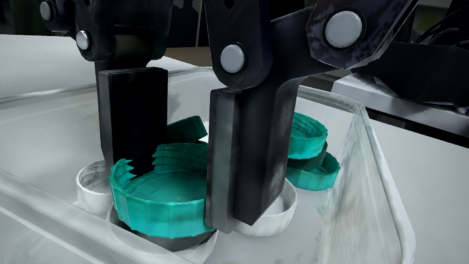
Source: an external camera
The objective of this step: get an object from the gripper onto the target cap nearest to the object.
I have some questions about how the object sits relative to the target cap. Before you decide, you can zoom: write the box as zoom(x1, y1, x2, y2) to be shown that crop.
zoom(70, 4, 330, 264)
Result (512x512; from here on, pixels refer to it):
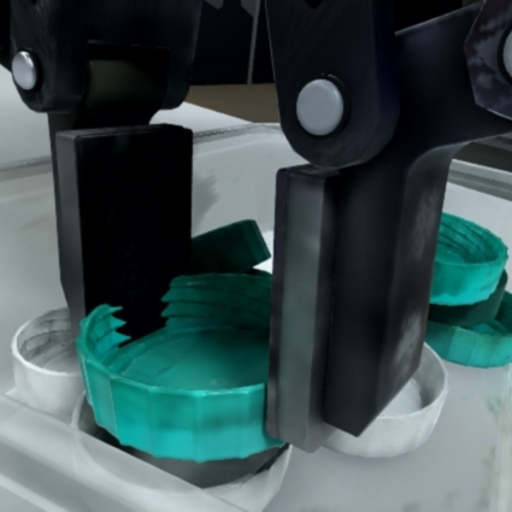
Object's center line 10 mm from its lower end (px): [217, 330]
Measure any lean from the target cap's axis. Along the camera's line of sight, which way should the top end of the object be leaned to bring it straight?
Toward the camera
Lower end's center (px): [216, 383]
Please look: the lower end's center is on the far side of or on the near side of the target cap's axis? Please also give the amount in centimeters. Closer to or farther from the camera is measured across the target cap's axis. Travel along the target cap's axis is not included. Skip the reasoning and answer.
0.61 cm to the near side
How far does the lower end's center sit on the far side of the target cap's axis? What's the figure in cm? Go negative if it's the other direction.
-0.61
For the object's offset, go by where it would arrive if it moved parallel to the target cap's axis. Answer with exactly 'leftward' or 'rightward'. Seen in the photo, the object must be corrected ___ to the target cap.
leftward
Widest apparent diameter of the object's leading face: 245 px
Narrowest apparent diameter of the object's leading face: 140 px
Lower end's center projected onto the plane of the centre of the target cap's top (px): [211, 430]
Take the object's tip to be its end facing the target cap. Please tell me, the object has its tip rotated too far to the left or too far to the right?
Too far to the right.
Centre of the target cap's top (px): [191, 406]
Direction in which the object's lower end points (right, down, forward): [-0.08, 0.94, 0.33]
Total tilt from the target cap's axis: 6.4 deg
